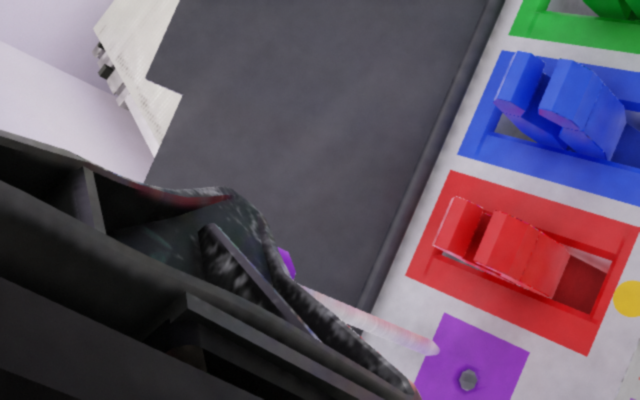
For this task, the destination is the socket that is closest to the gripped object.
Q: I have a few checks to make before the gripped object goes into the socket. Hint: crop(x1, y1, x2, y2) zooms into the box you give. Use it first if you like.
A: crop(370, 260, 510, 400)
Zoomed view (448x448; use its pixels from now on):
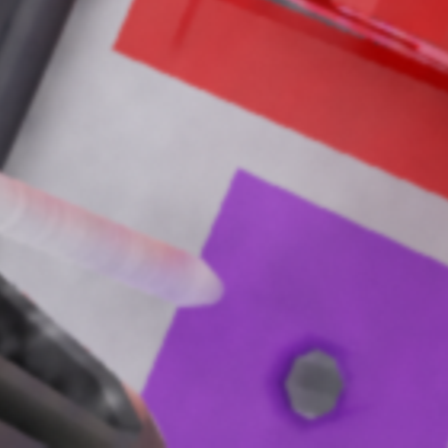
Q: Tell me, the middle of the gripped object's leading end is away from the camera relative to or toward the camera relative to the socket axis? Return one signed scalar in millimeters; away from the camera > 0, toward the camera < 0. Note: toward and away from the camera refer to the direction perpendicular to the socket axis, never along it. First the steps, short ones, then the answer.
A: Leading end at [213, 291], socket at [303, 381]
Gap along the axis ≈ 17.0 mm
Pushed straight in, it lands at [295, 316]
Its miss has a component of 23.3 px away from the camera
Scale that way ≈ 8.75 px/mm
Offset = 23.3 / 8.75 = 2.7 mm
Answer: 2.7
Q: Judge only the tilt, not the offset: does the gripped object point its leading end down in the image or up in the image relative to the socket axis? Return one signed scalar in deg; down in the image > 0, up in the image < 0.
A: 4
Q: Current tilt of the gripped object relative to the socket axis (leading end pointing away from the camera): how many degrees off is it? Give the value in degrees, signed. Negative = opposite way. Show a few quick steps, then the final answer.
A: If it were straight, the gripped object would be seen about 31° from end-on
It's seen about 40° from end-on
Its back end leans 40 - 31 = 9° away from the camera, so its leading end points toward the camera
Answer: -9
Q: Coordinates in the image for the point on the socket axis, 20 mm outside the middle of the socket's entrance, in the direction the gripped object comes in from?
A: [205, 356]
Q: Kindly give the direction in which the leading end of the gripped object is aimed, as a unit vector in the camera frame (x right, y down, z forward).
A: [0.70, 0.37, 0.61]
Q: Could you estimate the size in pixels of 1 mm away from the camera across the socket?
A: 8.8
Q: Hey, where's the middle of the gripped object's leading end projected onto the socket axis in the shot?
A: [220, 360]
